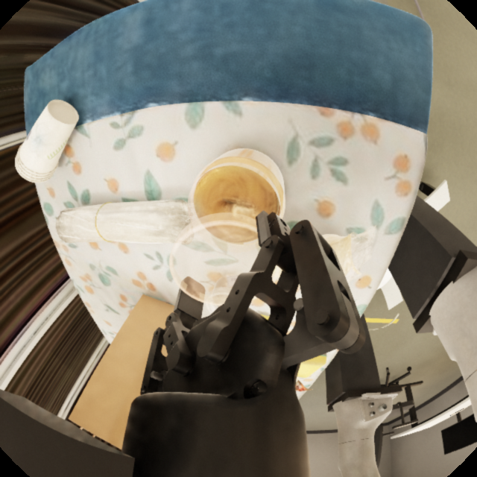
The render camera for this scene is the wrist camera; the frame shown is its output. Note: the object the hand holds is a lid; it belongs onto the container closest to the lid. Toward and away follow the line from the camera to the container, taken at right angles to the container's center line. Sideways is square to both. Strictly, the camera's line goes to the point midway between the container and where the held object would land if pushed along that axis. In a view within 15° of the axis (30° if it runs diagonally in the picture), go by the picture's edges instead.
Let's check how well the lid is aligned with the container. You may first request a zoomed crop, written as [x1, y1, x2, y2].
[100, 110, 310, 320]
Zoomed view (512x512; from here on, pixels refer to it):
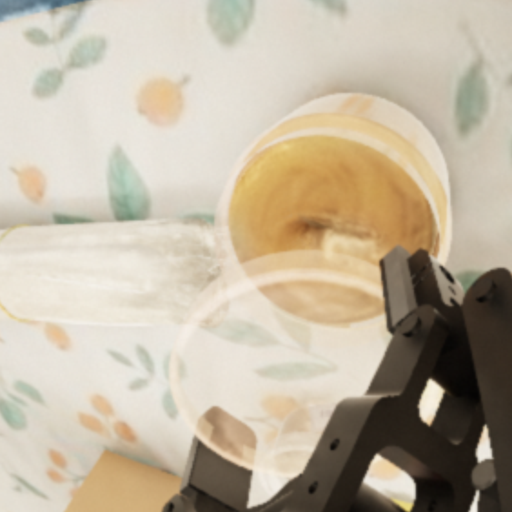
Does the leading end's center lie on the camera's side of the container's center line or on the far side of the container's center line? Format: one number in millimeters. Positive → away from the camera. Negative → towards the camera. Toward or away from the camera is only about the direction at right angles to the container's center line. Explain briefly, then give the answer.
Leading end at (306, 369), container at (327, 235)
Gap along the axis ≈ 34.9 mm
Pushed straight on, it lands at (327, 311)
Its miss has a component of 71.1 px away from the camera
Scale that way ≈ 2.49 px/mm
Offset = 71.1 / 2.49 = 28.6 mm
=> +28.6
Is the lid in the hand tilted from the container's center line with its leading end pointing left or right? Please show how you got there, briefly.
Leading end at (306, 369)
10 mm back along its center line: (306, 390)
If it were straight, that would be at (299, 389)
The difference has a component of 7.3 px right
At about 3.38 px/mm, that's 7.3 / 3.38 = 2.2 mm
Its back end leans asin(2.2 / 10) = 13° that way, so its leading end points left
=> Left
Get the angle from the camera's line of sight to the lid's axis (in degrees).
39°
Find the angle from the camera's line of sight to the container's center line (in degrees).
25°
